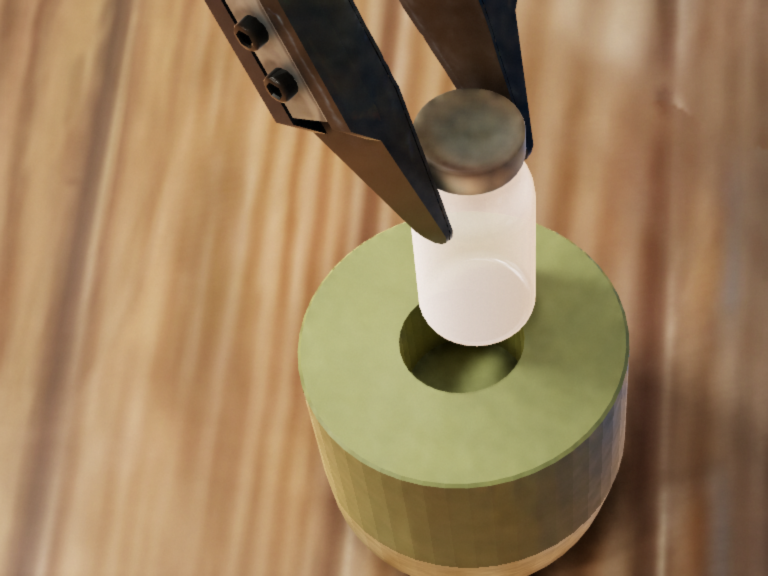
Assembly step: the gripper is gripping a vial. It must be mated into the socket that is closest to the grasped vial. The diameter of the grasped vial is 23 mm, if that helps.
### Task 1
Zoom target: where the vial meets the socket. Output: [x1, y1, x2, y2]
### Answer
[320, 30, 710, 420]
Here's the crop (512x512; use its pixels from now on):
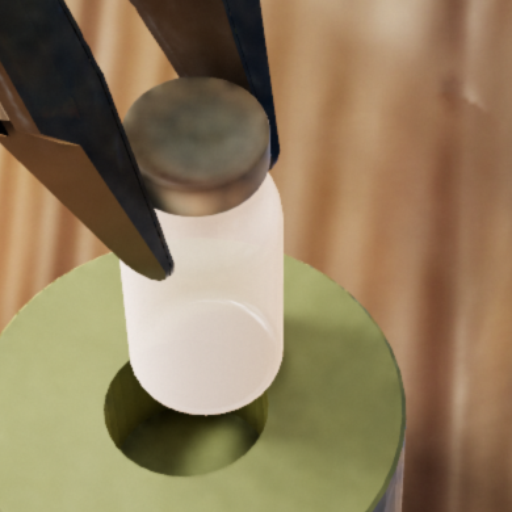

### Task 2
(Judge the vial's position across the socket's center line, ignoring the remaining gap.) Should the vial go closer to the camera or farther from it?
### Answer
Closer

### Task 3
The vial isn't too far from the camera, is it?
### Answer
Yes, it is.

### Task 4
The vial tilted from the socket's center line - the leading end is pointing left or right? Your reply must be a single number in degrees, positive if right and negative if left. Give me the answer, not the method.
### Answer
-1

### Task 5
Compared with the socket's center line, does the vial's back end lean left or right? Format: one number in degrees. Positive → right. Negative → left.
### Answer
1

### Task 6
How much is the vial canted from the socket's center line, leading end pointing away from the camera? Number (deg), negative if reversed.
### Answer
0

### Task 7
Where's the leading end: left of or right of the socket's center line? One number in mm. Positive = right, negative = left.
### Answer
3.8

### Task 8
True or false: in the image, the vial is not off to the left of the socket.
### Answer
True

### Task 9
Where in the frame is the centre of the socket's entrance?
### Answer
(185, 406)

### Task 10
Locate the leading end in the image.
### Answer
(206, 356)

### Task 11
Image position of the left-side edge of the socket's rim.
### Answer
(103, 414)

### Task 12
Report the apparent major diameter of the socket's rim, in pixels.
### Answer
165

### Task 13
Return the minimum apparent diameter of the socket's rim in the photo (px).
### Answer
136

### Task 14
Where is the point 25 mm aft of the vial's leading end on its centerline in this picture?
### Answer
(201, 254)

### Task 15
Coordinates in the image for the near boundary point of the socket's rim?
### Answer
(192, 476)

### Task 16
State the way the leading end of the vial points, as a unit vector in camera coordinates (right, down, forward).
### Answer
[0.08, 0.58, 0.81]

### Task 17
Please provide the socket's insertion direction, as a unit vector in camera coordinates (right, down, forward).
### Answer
[0.10, 0.58, 0.81]

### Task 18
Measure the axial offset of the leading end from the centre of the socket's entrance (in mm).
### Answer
2.8

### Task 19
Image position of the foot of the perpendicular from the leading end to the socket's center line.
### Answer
(184, 395)

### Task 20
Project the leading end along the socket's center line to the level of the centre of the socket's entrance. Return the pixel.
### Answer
(207, 366)
